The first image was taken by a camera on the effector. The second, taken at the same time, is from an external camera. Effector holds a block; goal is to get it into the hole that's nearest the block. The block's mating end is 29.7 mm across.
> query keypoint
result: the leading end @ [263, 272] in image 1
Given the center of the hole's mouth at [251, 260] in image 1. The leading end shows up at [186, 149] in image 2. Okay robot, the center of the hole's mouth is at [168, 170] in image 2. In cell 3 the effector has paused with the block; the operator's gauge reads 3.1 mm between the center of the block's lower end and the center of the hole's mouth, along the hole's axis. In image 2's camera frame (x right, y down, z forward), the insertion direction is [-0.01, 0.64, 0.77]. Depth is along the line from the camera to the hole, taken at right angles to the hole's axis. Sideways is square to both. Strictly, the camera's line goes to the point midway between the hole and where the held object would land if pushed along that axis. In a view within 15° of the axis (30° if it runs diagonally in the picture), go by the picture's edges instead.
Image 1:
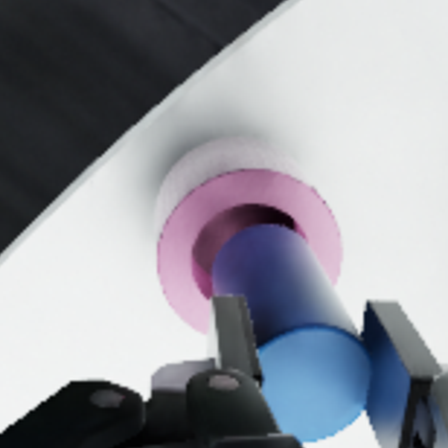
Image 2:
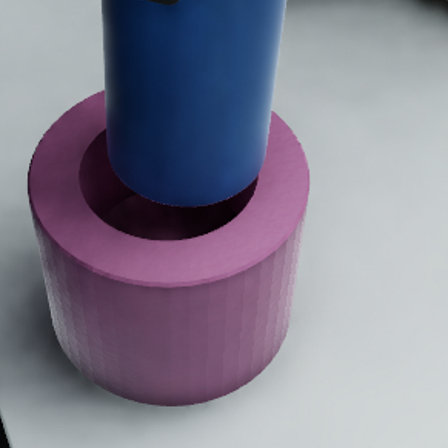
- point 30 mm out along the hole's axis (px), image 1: [265, 304]
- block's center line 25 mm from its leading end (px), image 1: [278, 312]
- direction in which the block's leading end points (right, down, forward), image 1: [0.01, -0.33, 0.94]
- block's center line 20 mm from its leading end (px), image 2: [189, 67]
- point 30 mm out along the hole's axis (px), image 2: [166, 44]
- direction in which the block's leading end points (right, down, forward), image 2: [-0.03, 0.65, 0.76]
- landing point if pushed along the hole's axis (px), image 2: [186, 161]
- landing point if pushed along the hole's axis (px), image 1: [262, 268]
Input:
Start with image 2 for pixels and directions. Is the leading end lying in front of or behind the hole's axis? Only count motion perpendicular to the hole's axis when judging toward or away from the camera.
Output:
behind
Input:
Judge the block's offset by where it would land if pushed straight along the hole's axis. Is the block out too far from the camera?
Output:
Yes
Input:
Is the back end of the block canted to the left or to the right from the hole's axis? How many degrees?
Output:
1° right
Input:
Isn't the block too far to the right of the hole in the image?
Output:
Yes
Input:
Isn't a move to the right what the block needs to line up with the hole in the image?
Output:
No
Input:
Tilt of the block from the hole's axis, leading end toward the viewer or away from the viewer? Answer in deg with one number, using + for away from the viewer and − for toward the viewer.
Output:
0
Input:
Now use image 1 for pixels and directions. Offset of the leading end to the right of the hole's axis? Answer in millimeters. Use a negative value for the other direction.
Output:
+2.3
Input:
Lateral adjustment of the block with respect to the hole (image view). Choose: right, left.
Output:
Left
